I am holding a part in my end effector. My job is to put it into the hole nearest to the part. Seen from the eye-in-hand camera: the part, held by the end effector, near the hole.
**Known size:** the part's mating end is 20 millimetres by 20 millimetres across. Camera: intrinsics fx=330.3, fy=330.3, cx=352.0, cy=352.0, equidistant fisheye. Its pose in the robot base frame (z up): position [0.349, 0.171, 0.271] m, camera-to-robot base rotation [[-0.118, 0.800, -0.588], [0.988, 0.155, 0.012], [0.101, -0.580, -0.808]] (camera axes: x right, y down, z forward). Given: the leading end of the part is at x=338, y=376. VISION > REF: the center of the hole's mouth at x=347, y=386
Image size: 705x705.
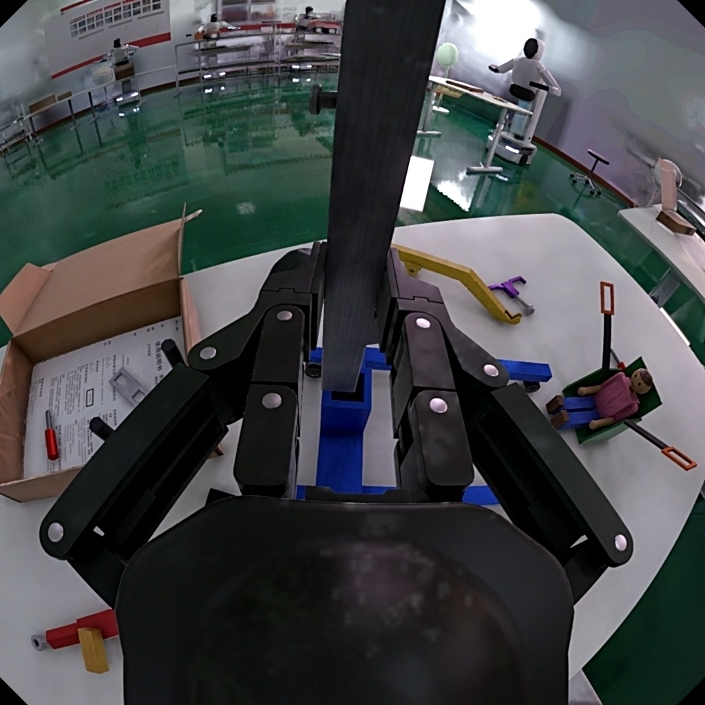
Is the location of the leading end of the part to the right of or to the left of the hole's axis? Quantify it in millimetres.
6.4 mm left

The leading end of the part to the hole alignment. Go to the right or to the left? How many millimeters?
6.4 mm right

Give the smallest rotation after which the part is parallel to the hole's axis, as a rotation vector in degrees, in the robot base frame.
[0, -4, 0]

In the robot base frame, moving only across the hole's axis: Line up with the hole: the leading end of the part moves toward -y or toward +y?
+y

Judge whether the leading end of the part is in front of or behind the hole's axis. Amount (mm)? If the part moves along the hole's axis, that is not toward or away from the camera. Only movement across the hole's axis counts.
4.9 mm in front

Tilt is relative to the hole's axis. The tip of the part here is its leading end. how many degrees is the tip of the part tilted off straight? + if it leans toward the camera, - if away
-4°

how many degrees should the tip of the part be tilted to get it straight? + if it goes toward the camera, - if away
+4°

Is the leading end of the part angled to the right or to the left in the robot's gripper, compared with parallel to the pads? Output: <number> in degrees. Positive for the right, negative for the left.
0

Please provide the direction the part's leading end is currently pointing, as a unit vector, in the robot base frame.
[-0.08, 0.00, -1.00]
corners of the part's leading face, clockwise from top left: x=323, y=361, x=355, y=363, x=354, y=393, x=320, y=390
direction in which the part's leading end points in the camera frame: [-0.10, 0.52, 0.85]
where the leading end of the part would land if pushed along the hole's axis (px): x=336, y=391
